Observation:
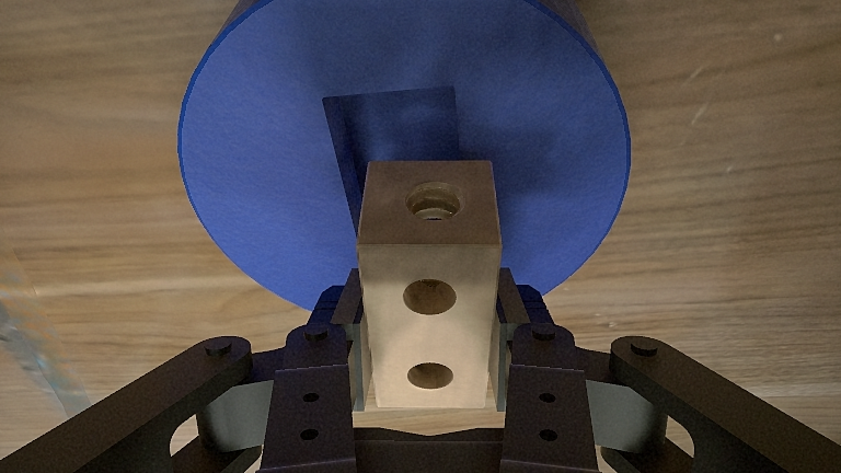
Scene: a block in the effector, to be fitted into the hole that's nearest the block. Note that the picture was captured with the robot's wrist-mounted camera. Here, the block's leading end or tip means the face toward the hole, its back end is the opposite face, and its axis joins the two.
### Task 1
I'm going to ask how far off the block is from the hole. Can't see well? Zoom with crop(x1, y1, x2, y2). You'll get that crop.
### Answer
crop(200, 0, 610, 410)
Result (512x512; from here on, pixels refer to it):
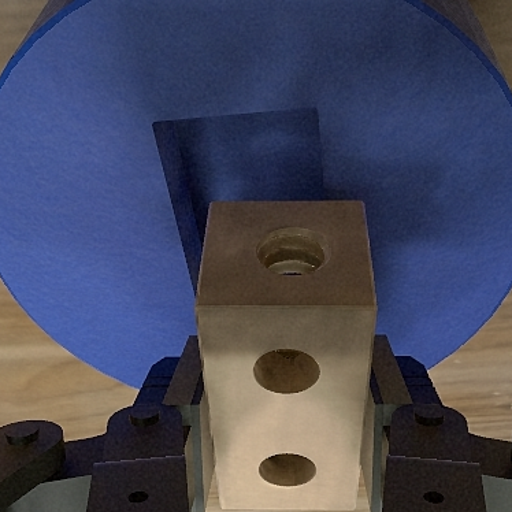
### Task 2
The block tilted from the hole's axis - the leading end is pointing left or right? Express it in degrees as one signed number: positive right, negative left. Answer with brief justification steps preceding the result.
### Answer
Leading end at (287, 313)
30 mm back along its center line: (286, 424)
If it were straight, that would be at (286, 424)
The difference has a component of 0.1 px left
At about 5.31 px/mm, that's 0.1 / 5.31 = 0.0 mm
Its back end leans asin(0.0 / 30) = 0° that way
So: 0
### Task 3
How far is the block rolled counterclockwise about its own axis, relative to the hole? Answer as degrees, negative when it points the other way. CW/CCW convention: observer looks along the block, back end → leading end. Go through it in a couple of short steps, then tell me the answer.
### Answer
Across its leading end, its midline runs from (220, 313) to (355, 313)
Matched to the hole, that would run from (221, 318) to (355, 309)
So it's rolled about 5° clockwise
So: -5
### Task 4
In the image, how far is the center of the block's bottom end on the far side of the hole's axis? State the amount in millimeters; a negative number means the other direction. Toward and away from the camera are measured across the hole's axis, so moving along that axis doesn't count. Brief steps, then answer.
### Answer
Leading end at (287, 313), hole at (254, 243)
Gap along the axis ≈ 11.7 mm
Pushed straight in, it lands at (288, 278)
Its miss has a component of 33.4 px farther from the camera
Scale that way ≈ 3.39 px/mm
Offset = 33.4 / 3.39 = 9.9 mm
So: 9.9
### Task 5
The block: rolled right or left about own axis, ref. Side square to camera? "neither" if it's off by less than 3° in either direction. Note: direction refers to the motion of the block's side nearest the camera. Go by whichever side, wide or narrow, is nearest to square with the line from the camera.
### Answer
neither
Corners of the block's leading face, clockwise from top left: (209, 199), (364, 198), (348, 402), (229, 401)
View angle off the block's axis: 44°
